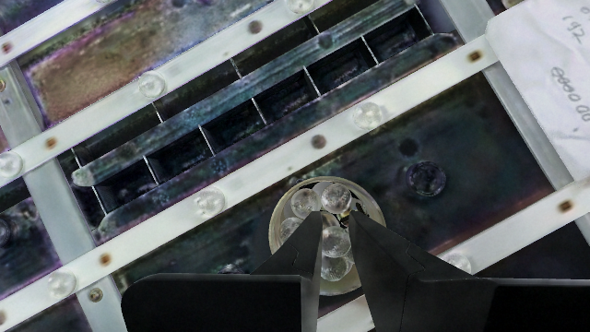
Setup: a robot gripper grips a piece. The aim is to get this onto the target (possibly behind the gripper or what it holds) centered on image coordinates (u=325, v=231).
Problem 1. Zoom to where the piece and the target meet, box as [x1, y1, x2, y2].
[280, 160, 380, 260]
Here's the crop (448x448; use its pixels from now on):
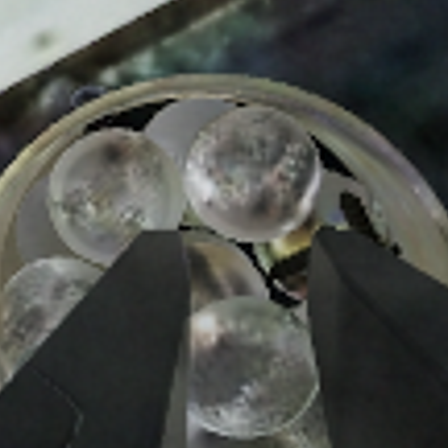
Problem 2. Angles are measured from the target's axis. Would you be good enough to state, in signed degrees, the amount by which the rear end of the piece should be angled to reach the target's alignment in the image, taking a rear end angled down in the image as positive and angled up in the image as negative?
-18°
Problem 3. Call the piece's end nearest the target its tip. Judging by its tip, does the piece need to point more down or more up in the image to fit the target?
down
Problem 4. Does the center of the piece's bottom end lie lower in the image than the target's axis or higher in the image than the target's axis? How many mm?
lower, 2.7 mm
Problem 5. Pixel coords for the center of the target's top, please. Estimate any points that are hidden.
(204, 318)
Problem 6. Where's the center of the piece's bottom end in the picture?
(243, 362)
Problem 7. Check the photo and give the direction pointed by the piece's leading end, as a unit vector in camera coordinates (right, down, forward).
[0.04, -0.26, 0.96]
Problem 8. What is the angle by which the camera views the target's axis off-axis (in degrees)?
13°
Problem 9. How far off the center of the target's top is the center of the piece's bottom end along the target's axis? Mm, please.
Unclear from nearly end-on: about 5 to 18 mm. A side view would help.
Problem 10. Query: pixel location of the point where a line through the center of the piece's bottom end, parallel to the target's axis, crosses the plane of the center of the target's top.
(234, 343)
